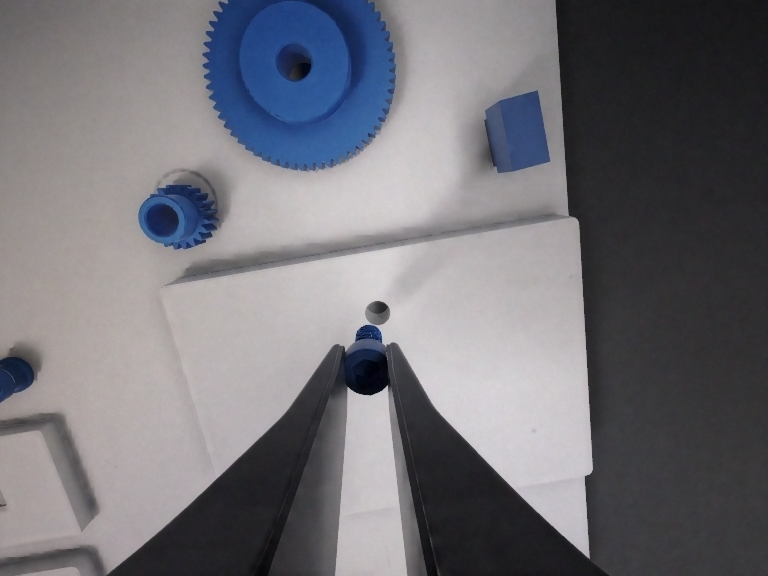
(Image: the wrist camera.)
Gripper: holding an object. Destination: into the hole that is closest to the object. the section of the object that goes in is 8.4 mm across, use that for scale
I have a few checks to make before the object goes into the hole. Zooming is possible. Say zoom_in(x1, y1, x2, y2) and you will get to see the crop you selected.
zoom_in(320, 280, 430, 390)
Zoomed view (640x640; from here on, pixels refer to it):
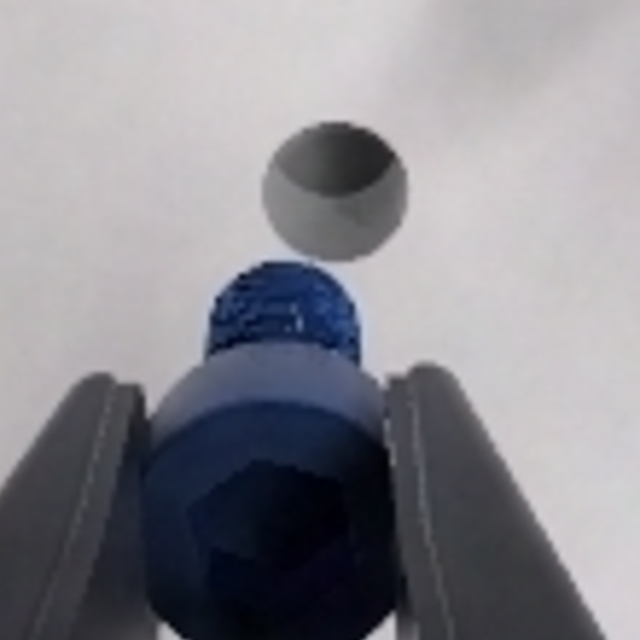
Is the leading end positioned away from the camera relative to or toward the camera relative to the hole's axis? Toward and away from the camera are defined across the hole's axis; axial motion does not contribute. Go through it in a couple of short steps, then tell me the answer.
Leading end at (283, 328), hole at (335, 193)
Gap along the axis ≈ 19.3 mm
Pushed straight in, it lands at (287, 221)
Its miss has a component of 28.8 px away from the camera
Scale that way ≈ 15.33 px/mm
Offset = 28.8 / 15.33 = 1.9 mm
Final answer: Away
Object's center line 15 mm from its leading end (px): (277, 429)
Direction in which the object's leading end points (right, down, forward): [-0.01, -0.22, 0.98]
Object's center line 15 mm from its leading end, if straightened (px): (280, 434)
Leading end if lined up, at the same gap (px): (338, 296)
